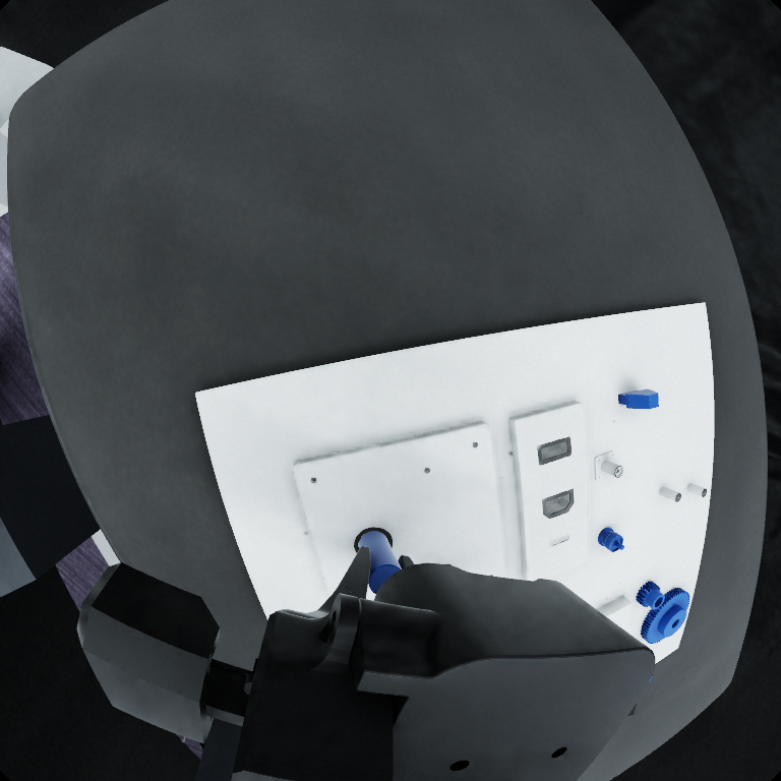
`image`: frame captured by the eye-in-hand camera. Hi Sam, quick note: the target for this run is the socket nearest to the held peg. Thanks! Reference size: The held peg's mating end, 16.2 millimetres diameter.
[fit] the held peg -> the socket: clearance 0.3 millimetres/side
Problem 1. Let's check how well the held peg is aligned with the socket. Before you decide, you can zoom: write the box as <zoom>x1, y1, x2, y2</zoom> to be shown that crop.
<zoom>320, 490, 450, 620</zoom>
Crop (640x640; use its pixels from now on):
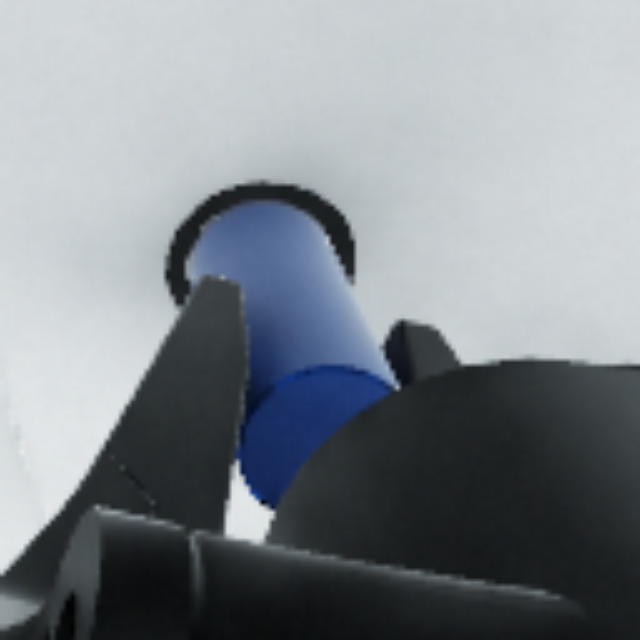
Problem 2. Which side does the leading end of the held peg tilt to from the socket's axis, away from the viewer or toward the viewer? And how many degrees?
away, 8°
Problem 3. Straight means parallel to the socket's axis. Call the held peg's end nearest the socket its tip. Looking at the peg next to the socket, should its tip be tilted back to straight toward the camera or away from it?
Its tip should be tilted back toward the camera.
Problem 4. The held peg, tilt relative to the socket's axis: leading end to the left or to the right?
left
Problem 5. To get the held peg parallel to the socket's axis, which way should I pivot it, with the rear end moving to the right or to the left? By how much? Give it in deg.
left, 3°
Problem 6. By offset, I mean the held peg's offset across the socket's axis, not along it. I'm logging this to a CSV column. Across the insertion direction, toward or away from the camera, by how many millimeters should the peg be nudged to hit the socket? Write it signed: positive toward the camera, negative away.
-2
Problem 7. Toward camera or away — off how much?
2 mm toward the camera.
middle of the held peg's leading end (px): [261, 265]
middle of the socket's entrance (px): [260, 266]
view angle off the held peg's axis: 21°
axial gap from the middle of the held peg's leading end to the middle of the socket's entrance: 4 mm
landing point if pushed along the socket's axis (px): [257, 249]
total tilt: 9°
